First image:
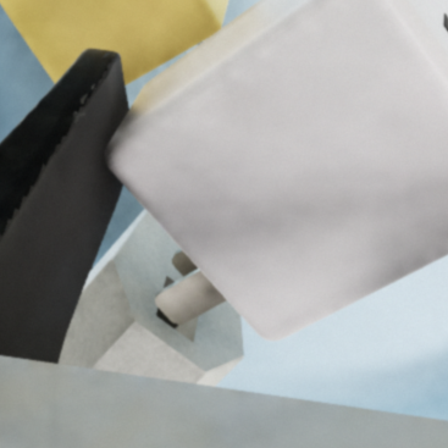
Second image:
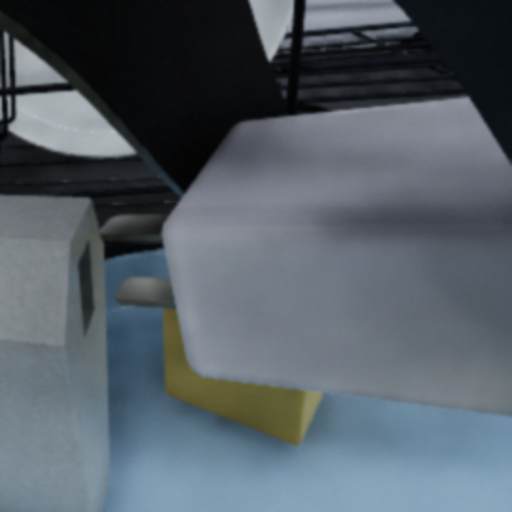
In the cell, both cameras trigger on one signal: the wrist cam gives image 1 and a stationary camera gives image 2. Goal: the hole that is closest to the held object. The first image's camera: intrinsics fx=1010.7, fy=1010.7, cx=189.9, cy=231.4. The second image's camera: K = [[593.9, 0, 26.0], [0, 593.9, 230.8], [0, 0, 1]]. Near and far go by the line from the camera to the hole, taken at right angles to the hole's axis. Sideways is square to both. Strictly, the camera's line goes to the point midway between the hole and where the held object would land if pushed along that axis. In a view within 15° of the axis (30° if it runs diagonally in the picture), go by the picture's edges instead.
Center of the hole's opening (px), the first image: [179, 308]
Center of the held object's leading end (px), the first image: [172, 290]
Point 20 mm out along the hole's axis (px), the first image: [247, 235]
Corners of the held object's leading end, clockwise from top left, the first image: [169, 255], [193, 282], [176, 328], [150, 299]
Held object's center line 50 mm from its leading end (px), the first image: [406, 155]
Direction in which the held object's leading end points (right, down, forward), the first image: [-0.74, 0.45, 0.50]
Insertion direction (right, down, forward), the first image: [-0.61, 0.68, 0.40]
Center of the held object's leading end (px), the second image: [112, 259]
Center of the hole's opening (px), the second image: [86, 288]
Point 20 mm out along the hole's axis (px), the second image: [206, 297]
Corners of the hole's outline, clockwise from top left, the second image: [89, 238], [94, 310], [84, 338], [78, 263]
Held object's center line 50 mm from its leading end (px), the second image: [467, 268]
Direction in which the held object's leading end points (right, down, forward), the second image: [-0.83, 0.01, 0.56]
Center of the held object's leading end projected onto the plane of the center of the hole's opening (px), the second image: [90, 258]
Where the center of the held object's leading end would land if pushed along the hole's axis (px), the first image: [159, 305]
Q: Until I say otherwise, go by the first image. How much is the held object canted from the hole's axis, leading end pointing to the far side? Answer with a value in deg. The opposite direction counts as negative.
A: 6
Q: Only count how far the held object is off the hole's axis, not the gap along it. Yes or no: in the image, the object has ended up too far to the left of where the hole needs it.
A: Yes
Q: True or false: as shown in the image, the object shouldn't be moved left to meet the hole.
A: True
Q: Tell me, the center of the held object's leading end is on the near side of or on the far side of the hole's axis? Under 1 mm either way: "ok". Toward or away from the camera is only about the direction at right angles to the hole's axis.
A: Near side
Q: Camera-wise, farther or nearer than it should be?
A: Nearer
